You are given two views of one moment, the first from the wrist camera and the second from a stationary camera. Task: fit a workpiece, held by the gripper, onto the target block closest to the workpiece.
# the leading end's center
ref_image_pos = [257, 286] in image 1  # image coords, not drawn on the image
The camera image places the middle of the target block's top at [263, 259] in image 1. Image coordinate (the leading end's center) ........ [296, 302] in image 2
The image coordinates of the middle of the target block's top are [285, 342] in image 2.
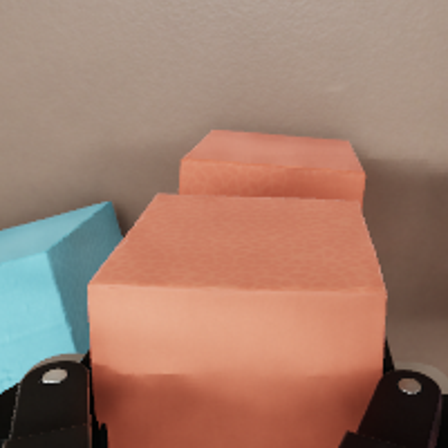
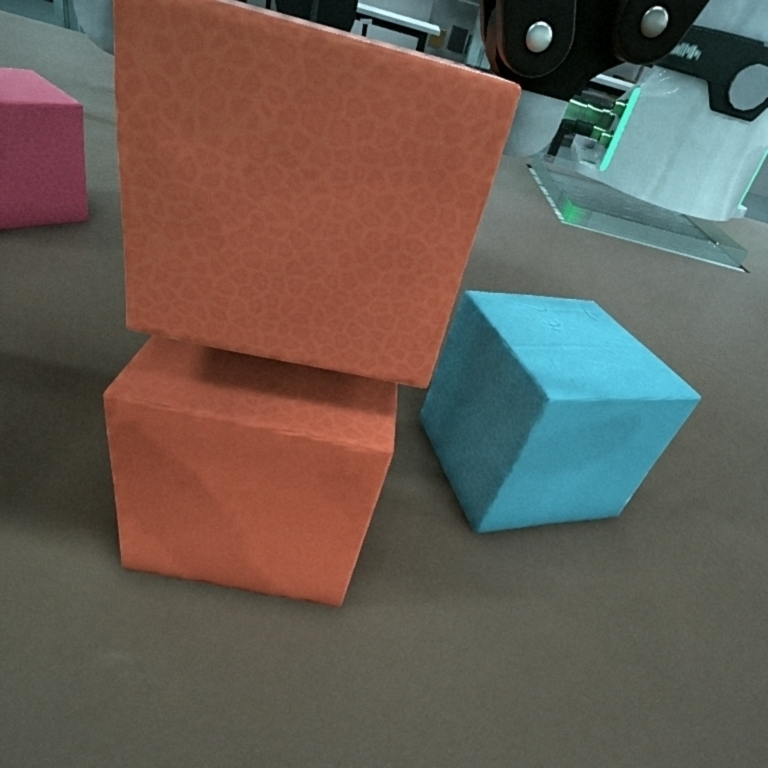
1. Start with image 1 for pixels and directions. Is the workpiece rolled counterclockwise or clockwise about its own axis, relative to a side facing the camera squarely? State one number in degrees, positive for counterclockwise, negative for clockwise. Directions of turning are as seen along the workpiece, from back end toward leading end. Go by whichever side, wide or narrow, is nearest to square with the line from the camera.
9.0
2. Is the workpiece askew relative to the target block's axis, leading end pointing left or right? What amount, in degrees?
Left, 0.8°
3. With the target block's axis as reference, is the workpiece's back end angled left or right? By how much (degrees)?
Right, 0.8°
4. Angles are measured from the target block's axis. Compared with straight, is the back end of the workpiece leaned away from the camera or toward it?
Away from the camera
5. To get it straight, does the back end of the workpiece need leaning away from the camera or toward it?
Toward the camera
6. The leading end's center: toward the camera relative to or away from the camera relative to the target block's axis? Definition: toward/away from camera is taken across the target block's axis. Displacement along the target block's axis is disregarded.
Away
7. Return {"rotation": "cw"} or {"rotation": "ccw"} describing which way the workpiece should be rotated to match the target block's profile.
{"rotation": "cw"}
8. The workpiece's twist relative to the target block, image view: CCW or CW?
CCW
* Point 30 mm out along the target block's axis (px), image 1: [255, 302]
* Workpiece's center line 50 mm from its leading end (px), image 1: [238, 396]
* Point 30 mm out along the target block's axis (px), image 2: [302, 229]
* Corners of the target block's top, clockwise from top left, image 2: [207, 262], [405, 311], [395, 455], [102, 390]
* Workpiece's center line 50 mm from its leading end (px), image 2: [333, 77]
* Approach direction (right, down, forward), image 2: [-0.23, 0.78, 0.58]
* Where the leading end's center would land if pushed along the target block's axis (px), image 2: [291, 333]
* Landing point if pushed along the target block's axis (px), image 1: [260, 274]
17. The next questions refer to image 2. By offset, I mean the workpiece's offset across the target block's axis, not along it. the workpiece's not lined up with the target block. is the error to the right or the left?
to the right
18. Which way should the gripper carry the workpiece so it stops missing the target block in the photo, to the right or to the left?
It should carry it to the left.
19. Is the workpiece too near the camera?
No
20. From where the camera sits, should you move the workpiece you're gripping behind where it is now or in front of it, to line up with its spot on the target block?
In front
